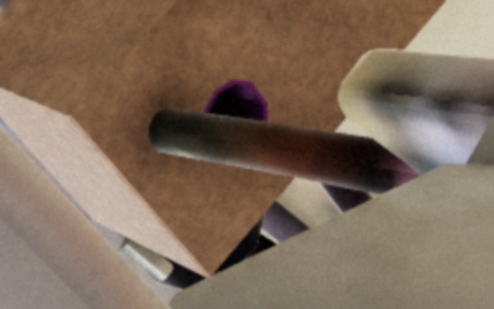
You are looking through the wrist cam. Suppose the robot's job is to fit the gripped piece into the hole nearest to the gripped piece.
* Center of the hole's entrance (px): (236,118)
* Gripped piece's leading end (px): (166,129)
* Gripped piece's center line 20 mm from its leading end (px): (276,151)
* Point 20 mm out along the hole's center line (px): (346,157)
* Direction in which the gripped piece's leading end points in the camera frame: [-0.60, -0.13, 0.79]
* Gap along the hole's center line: 1.0 mm
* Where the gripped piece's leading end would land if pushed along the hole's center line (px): (161,128)

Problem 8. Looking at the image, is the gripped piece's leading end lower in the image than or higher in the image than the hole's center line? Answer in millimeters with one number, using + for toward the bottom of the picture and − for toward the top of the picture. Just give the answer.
+4.0

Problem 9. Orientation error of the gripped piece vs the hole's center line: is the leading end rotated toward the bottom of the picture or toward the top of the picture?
Down

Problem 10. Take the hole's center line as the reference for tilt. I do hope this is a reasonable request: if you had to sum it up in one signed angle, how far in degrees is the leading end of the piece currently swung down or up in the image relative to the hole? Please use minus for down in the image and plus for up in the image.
-6°

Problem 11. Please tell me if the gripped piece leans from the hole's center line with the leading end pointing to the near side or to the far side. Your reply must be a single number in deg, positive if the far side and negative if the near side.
+2

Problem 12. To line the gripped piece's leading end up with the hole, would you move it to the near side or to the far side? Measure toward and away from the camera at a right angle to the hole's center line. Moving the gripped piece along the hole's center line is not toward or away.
Far side

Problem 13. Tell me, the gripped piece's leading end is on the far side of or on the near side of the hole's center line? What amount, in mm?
Near side, 9.3 mm
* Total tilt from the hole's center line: 6°
